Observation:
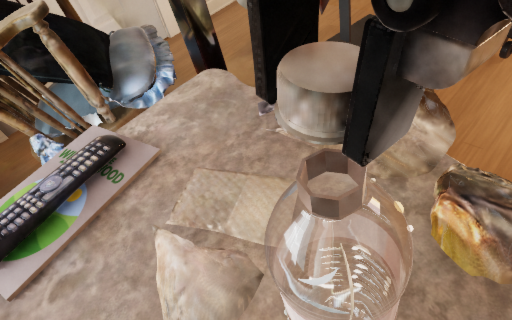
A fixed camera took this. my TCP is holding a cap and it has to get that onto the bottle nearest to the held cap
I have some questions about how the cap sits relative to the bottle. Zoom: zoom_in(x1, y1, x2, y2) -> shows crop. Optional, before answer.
zoom_in(230, 40, 430, 240)
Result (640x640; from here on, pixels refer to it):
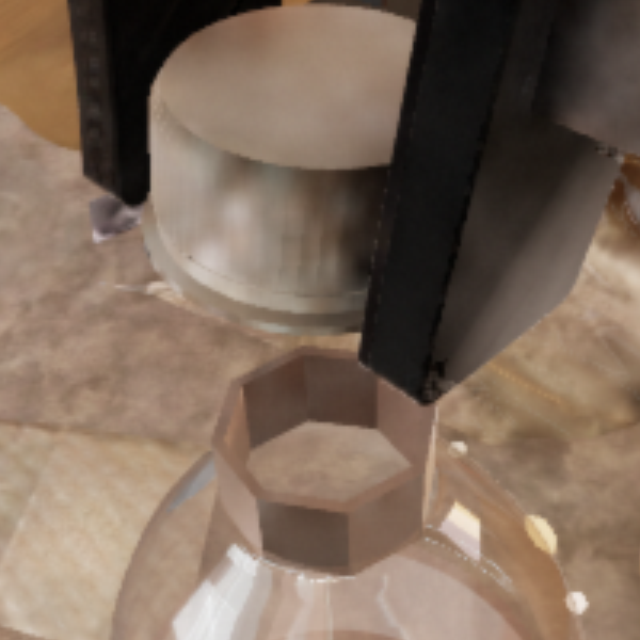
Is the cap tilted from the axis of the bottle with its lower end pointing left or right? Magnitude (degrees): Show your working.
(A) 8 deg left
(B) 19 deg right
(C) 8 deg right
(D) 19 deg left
Lower end at x=304, y=227
10 mm back along its center line: x=313, y=136
If it were straight, that would be at x=297, y=138
The difference has a component of 15.8 px right
At about 11.68 px/mm, that's 15.8 / 11.68 = 1.4 mm
Its upper end leans asin(1.4 / 10) = 8° that way, so its lower end points left
Answer: A
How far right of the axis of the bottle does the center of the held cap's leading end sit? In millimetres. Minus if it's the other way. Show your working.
Lower end at x=304, y=227, bottle at x=322, y=423
Gap along the axis ≈ 25.1 mm
Pushed straight on, it lands at x=316, y=404
Its miss has a component of 5.2 px left
Scale that way ≈ 9.31 px/mm
Offset = 5.2 / 9.31 = 0.6 mm
Answer: -0.6
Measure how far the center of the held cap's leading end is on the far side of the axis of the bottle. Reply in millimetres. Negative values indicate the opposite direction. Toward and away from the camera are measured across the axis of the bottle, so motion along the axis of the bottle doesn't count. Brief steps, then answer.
Lower end at x=304, y=227, bottle at x=322, y=423
Gap along the axis ≈ 25.1 mm
Pushed straight on, it lands at x=316, y=404
Its miss has a component of 18.9 px away from the camera
Scale that way ≈ 6.84 px/mm
Offset = 18.9 / 6.84 = 2.8 mm
Answer: 2.8
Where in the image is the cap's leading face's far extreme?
x=297, y=138
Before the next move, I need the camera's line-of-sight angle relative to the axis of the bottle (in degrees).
41 deg
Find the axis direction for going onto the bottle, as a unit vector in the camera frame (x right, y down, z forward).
[0.20, 0.68, 0.71]
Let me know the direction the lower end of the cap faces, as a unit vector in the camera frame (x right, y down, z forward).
[0.06, 0.70, 0.71]
